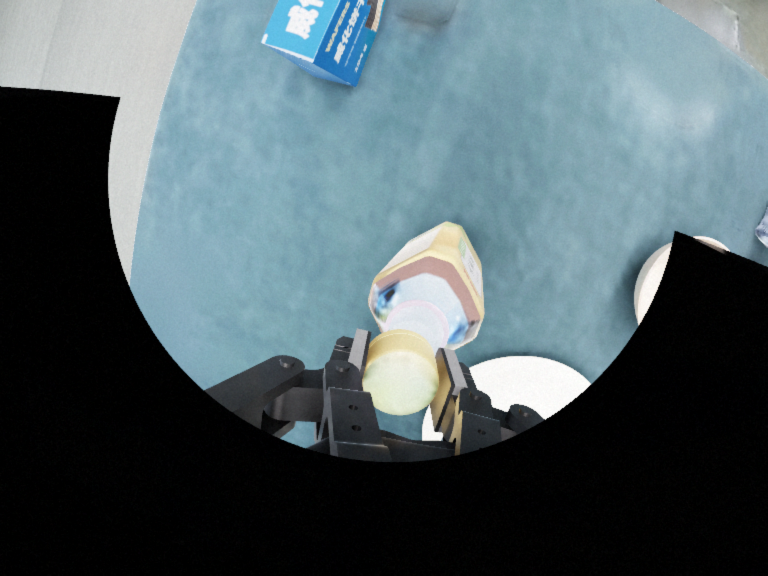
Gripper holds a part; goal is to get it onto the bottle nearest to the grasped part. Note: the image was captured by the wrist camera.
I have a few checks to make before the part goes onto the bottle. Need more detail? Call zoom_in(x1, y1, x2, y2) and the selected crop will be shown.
zoom_in(330, 300, 450, 420)
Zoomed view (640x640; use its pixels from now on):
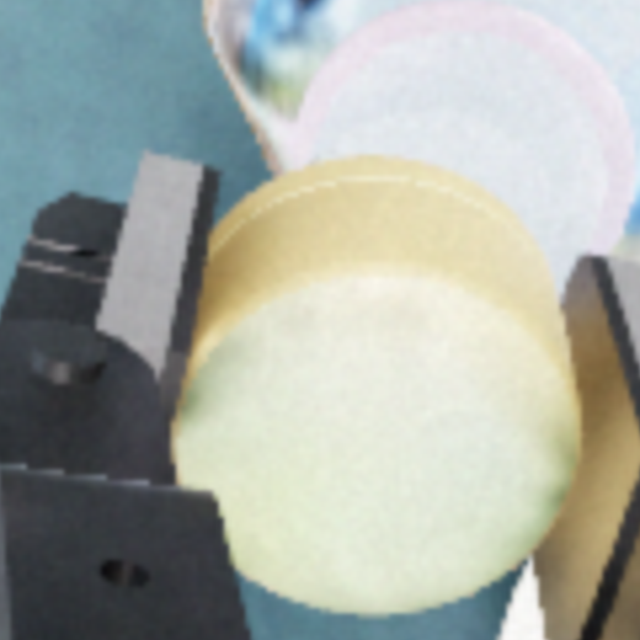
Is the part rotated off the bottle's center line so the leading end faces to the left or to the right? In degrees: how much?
12° left
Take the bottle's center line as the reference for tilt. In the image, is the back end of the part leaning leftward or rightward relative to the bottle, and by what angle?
Rightward, 12°
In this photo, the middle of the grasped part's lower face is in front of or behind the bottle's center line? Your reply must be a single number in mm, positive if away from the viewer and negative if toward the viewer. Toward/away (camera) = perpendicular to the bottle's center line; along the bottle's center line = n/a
2.8
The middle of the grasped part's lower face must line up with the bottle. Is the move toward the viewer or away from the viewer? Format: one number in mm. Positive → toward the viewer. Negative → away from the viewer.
2.8
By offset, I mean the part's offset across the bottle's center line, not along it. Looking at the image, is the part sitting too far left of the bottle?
Yes
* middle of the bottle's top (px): x=430, y=249
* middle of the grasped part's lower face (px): x=370, y=326
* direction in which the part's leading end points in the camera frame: [0.02, -0.29, 0.96]
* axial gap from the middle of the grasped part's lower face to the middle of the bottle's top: 12.5 mm
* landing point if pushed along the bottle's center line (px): x=397, y=266
